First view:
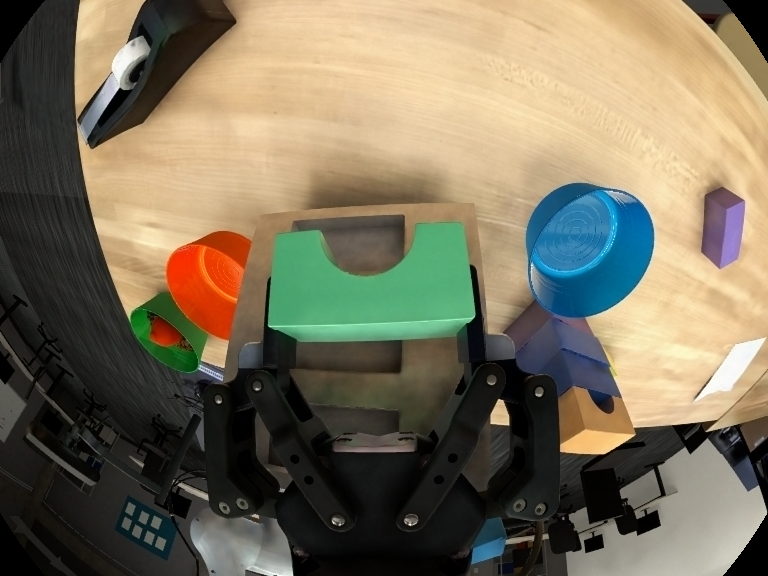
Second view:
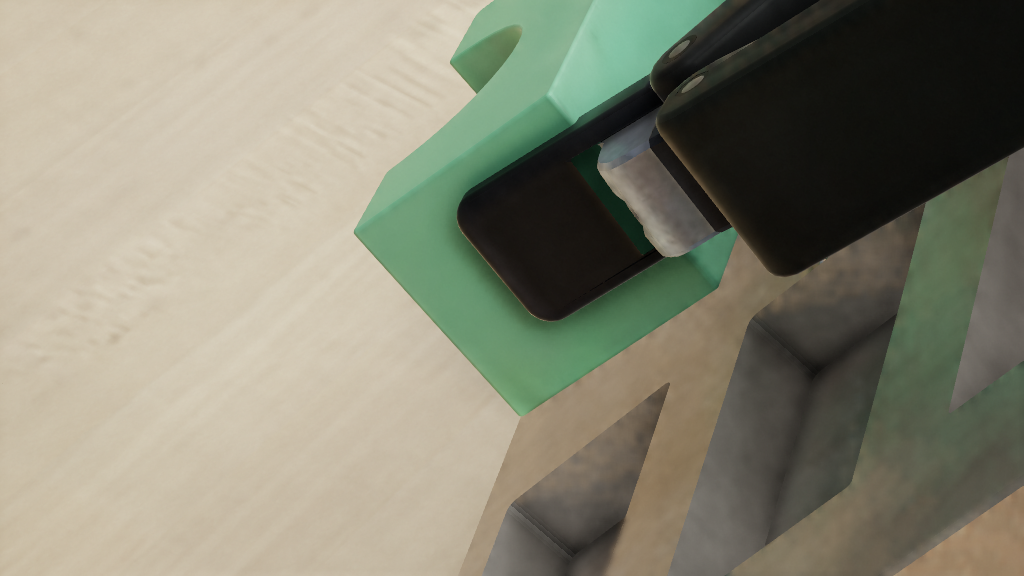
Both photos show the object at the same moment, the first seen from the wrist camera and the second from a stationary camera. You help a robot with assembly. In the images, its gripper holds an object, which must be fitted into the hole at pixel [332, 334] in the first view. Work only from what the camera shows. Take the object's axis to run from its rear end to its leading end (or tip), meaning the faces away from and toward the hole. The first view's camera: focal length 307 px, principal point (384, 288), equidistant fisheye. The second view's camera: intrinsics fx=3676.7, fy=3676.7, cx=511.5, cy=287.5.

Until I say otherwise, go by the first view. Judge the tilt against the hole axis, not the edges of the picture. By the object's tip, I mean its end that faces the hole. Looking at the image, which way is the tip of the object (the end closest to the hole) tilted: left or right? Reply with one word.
left
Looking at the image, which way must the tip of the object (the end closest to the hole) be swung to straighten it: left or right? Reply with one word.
right
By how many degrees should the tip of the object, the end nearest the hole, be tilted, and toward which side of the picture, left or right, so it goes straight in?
3° to the right
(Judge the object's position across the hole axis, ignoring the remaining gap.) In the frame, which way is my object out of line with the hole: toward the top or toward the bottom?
top
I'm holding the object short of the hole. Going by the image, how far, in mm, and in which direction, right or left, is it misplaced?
27.7 mm, right
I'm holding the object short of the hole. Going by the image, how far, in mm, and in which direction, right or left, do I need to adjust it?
27.7 mm, left
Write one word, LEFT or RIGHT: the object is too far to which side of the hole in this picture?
RIGHT
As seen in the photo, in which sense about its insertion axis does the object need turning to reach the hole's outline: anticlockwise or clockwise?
clockwise
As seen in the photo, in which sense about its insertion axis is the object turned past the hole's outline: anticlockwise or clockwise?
anticlockwise
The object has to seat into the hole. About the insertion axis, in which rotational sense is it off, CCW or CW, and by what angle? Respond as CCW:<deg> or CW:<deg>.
CCW:4
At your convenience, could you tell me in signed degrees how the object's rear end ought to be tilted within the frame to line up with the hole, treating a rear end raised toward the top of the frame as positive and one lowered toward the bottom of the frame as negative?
+6°
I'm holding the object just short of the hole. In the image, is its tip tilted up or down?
Up
